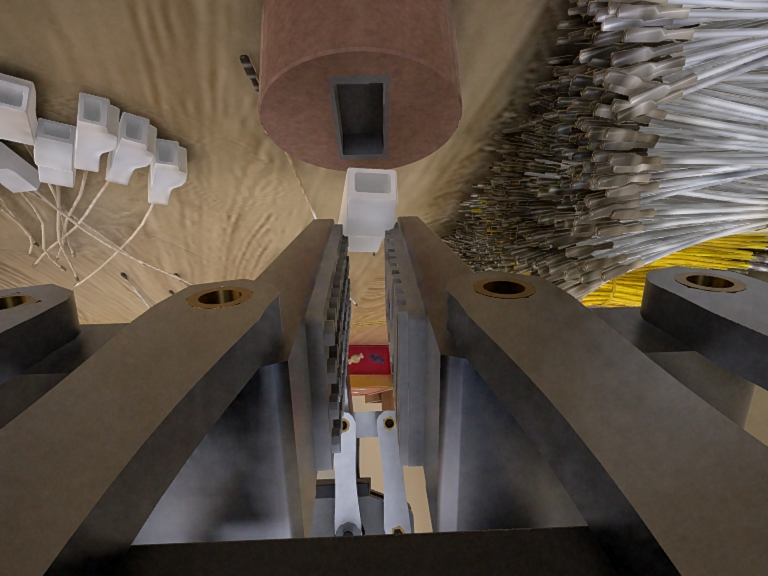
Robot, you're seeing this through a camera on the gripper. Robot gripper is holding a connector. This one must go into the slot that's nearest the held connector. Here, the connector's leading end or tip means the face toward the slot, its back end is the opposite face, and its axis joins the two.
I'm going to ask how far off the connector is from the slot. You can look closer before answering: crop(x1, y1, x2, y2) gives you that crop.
crop(230, 10, 500, 280)
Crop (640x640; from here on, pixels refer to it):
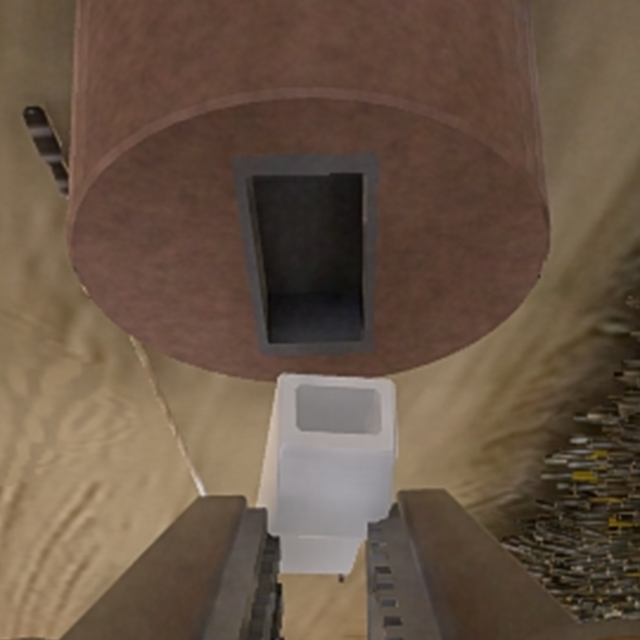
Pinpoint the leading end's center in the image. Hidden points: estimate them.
(317, 452)
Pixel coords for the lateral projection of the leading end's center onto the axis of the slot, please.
(316, 450)
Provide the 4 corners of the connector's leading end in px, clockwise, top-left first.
(278, 370), (395, 377), (348, 517), (254, 513)
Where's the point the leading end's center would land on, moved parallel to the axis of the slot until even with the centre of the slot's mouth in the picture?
(312, 271)
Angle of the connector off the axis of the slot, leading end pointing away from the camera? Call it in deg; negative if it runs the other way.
3.4
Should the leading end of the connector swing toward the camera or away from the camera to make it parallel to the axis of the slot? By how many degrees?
Toward, 3.4°
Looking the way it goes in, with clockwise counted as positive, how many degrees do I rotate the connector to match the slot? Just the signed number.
-9.0
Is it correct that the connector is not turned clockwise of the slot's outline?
No
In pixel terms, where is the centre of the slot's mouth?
(311, 268)
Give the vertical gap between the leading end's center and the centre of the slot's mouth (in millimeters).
19.5 mm
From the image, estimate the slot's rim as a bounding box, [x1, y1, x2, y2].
[244, 173, 366, 344]
